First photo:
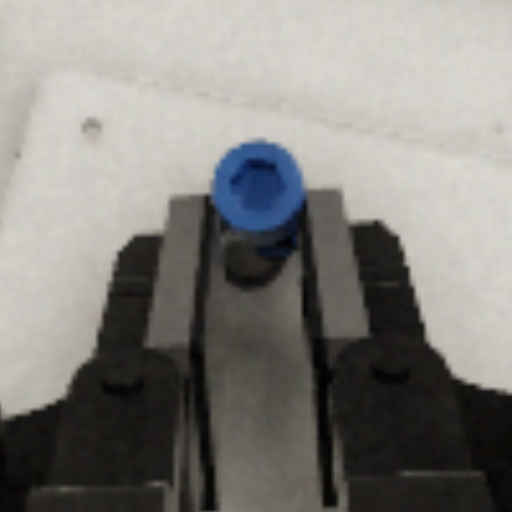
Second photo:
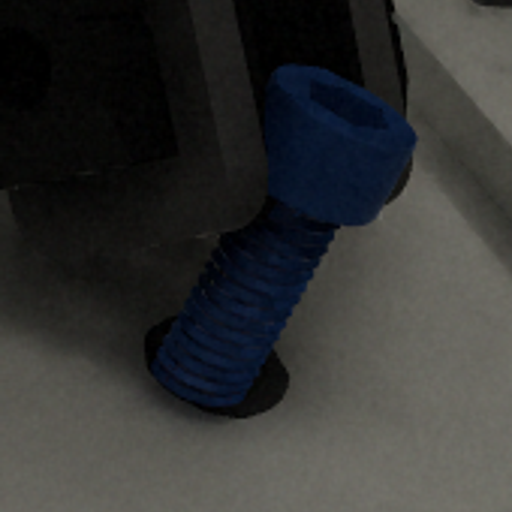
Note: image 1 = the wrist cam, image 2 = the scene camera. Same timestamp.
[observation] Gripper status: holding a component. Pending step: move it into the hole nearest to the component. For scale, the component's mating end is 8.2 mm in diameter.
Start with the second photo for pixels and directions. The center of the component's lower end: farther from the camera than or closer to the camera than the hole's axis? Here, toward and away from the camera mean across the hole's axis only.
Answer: Closer
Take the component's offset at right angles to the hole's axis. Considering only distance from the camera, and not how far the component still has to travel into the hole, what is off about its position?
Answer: It is too close to the camera
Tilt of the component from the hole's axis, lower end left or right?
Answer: Left
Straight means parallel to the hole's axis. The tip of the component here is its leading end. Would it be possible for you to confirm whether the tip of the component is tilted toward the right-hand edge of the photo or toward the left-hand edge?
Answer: It is tilted toward the left-hand edge.
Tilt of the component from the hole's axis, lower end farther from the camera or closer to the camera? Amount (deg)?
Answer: Closer, 12.7°
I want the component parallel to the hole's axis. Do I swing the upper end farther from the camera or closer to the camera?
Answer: Closer
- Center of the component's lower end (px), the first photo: (275, 234)
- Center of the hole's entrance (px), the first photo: (248, 247)
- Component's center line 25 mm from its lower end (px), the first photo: (257, 191)
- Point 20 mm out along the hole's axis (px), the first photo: (260, 204)
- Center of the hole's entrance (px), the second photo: (217, 364)
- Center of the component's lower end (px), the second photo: (197, 381)
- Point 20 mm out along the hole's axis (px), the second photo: (299, 194)
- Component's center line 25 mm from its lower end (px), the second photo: (331, 140)
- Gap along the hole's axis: 1.2 mm
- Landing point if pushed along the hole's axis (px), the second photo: (192, 391)
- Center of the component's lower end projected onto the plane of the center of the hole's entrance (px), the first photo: (274, 237)
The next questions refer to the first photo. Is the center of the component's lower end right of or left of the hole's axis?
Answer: Right
